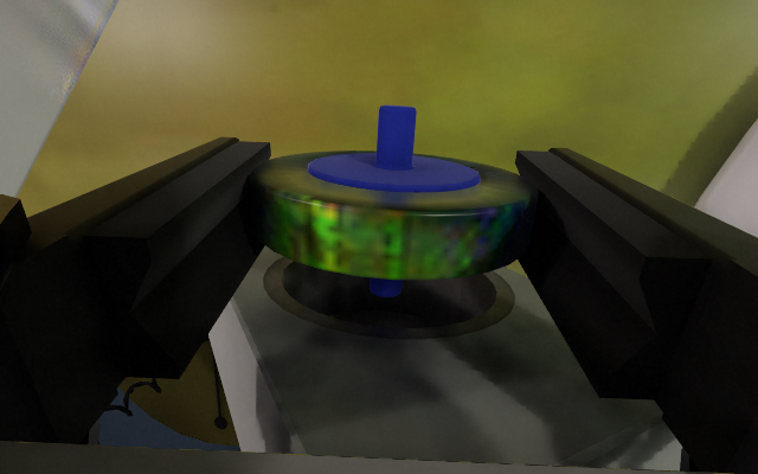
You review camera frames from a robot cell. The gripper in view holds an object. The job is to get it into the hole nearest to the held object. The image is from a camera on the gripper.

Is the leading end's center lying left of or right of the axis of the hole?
left

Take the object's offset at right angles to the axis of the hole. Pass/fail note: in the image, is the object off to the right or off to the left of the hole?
Off to the left

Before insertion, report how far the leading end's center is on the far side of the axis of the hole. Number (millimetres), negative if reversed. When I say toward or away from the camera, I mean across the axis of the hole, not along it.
-19.6

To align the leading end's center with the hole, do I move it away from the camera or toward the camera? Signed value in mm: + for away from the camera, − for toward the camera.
+19.6

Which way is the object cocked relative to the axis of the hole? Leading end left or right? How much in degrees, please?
1° right

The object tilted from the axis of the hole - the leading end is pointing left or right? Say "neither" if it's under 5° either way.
neither

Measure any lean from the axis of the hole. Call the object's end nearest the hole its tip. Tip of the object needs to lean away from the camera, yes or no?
No
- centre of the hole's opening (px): [388, 276]
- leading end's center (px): [385, 291]
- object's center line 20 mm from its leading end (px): [390, 212]
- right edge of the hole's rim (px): [494, 285]
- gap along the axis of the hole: 3.9 mm
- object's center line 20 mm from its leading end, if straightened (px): [391, 211]
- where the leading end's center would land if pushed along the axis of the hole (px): [384, 305]
